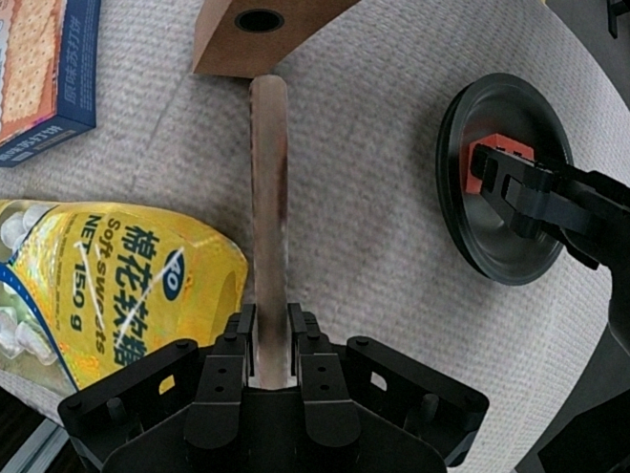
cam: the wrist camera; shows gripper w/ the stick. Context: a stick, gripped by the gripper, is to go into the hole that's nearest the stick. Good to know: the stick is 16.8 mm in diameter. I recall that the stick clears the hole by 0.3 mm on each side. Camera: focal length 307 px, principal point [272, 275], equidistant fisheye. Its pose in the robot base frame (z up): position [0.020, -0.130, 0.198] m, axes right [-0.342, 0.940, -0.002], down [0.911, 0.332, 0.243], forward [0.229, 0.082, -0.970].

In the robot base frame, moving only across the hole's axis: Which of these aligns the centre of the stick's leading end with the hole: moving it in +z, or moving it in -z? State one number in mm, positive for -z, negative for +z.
-8

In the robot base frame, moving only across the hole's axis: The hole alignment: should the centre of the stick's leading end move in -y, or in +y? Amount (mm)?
-y, 3 mm

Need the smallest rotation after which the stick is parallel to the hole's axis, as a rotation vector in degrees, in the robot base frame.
[2, -7, 0]

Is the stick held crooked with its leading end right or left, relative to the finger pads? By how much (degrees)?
0.0°

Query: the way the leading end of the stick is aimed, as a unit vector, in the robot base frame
[-0.93, -0.35, 0.12]

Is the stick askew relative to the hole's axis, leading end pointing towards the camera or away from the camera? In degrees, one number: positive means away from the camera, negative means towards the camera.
-7.0

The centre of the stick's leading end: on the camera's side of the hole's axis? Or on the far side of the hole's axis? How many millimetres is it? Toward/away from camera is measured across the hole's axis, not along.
far side, 8 mm

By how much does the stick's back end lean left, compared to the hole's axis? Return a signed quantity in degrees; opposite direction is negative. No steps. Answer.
-0.4

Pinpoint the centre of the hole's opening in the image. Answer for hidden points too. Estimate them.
[259, 21]

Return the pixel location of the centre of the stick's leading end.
[267, 78]

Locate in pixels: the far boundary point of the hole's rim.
[259, 31]

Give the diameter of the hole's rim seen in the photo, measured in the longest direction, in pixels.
40 px

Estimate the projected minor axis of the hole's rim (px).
20 px

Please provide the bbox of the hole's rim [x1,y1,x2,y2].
[239, 11, 279, 31]

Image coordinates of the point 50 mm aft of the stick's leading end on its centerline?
[269, 186]

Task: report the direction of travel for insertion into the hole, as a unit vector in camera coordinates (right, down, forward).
[-0.01, -0.97, -0.24]

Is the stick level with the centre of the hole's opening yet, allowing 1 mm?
no

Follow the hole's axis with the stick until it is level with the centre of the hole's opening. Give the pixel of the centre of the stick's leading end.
[267, 30]
